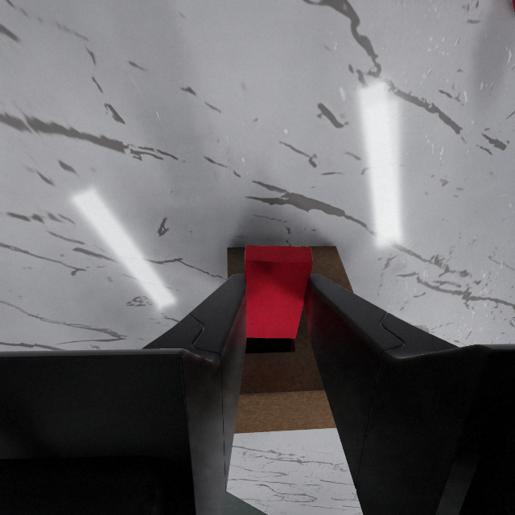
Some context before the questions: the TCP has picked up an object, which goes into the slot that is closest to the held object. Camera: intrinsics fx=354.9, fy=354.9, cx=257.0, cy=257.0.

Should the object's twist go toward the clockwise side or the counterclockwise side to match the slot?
counterclockwise

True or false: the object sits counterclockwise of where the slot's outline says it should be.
False.

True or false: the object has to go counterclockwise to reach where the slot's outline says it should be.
True.

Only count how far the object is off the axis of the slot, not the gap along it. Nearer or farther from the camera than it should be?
nearer

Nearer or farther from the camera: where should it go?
farther

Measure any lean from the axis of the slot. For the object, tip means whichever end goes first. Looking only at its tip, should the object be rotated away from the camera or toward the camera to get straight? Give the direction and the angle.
Toward the camera, 7°

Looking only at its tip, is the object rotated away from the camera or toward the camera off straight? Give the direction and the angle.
Away from the camera, 7°
